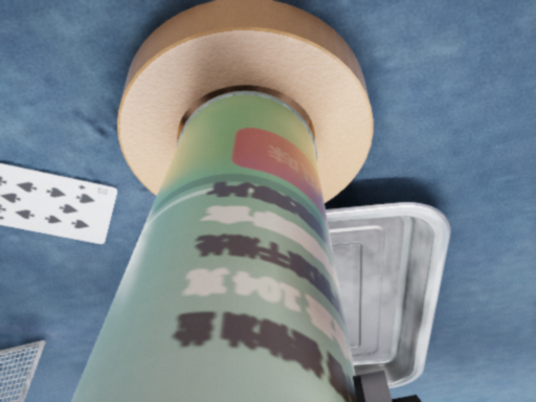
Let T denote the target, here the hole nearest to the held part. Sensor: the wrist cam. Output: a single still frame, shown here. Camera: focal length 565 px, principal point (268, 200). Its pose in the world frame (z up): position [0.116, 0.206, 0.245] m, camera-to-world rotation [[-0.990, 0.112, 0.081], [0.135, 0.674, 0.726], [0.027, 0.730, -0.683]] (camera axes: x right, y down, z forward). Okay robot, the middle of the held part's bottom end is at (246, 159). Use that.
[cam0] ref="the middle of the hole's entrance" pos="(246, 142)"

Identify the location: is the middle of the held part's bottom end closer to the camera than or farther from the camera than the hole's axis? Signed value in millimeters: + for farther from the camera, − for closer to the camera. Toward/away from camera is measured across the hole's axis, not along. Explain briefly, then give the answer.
Leading end at (246, 159), hole at (246, 142)
Gap along the axis ≈ 13.7 mm
Pushed straight in, it lands at (246, 140)
Its miss has a component of 1.5 px closer to the camera
Scale that way ≈ 1.5 px/mm
Offset = 1.5 / 1.5 = 1.0 mm
=> -1.0
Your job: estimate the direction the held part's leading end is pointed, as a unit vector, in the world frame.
[0.01, 0.35, -0.94]
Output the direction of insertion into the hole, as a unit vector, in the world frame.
[0.00, 0.00, -1.00]
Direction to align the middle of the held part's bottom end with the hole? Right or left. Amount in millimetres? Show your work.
Leading end at (246, 159), hole at (246, 142)
Gap along the axis ≈ 13.7 mm
Pushed straight in, it lands at (246, 140)
Its miss has a component of 0.5 px right
Scale that way ≈ 1.97 px/mm
Offset = 0.5 / 1.97 = 0.3 mm
=> Left, 0.3 mm
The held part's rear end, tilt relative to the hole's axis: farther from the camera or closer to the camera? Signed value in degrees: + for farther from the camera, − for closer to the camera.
-20
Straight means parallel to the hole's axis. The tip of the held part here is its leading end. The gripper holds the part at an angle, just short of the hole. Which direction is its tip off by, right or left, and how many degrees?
Right, 2 degrees
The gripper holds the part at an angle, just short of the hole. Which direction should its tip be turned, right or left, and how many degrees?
Left, 2 degrees
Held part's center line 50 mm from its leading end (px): (241, 205)
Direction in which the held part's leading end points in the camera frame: [0.01, -0.45, 0.89]
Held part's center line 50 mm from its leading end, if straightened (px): (247, 238)
